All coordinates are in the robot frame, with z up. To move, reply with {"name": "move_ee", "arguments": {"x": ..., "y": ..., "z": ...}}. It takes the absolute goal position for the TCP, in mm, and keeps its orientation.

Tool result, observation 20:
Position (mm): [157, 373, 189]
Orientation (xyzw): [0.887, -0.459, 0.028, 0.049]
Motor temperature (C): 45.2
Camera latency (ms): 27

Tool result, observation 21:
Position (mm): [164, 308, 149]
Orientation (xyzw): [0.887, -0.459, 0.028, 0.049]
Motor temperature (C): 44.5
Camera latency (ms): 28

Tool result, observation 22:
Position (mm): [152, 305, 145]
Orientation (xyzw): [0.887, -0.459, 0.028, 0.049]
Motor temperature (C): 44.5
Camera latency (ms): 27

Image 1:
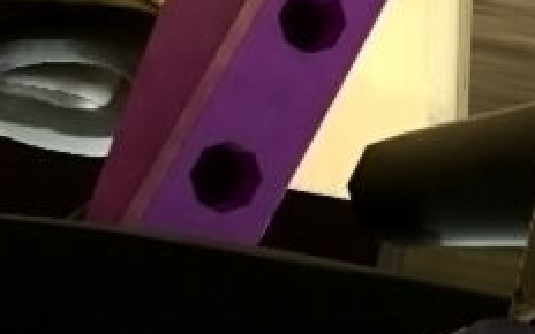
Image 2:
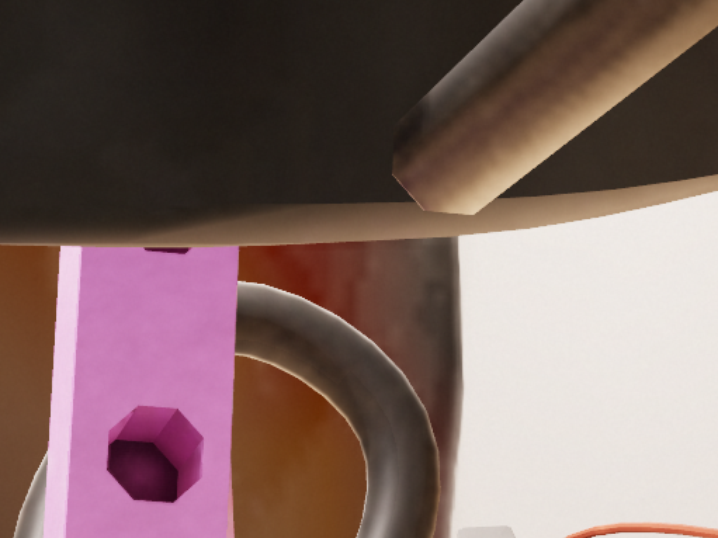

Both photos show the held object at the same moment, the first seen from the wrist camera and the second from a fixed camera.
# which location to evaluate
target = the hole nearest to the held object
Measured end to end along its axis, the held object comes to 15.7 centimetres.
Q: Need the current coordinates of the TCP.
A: [152, 305, 145]

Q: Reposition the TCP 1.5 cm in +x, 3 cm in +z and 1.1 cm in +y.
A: {"name": "move_ee", "arguments": {"x": 167, "y": 316, "z": 175}}
